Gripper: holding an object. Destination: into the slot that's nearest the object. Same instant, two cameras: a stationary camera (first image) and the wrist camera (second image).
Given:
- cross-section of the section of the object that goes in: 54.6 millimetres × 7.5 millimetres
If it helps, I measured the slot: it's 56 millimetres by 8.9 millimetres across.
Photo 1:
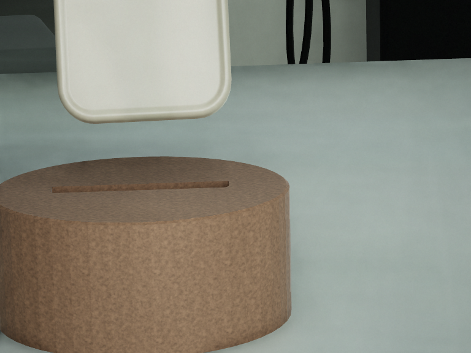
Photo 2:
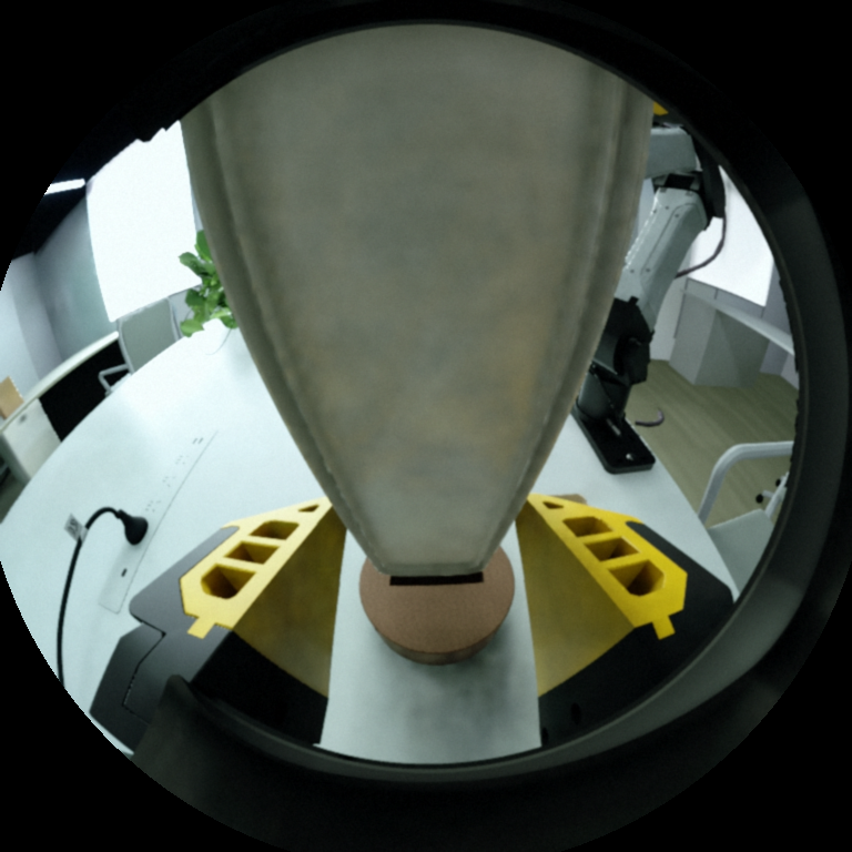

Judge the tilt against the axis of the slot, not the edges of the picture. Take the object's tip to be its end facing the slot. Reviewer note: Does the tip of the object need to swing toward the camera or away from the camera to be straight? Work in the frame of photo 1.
The tip needs to swing 14° away from the camera.
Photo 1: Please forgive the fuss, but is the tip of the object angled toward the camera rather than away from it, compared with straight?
Yes
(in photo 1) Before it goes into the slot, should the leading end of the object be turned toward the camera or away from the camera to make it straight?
away
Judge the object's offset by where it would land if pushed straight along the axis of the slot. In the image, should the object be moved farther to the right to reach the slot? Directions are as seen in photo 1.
No
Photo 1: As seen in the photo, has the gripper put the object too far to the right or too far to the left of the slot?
It has put it too far to the right.
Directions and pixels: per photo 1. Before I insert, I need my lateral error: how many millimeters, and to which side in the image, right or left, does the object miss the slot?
2.5 mm, right
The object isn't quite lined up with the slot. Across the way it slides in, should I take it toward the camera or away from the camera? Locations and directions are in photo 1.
toward
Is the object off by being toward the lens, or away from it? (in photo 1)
Away from the lens, 3.9 mm.
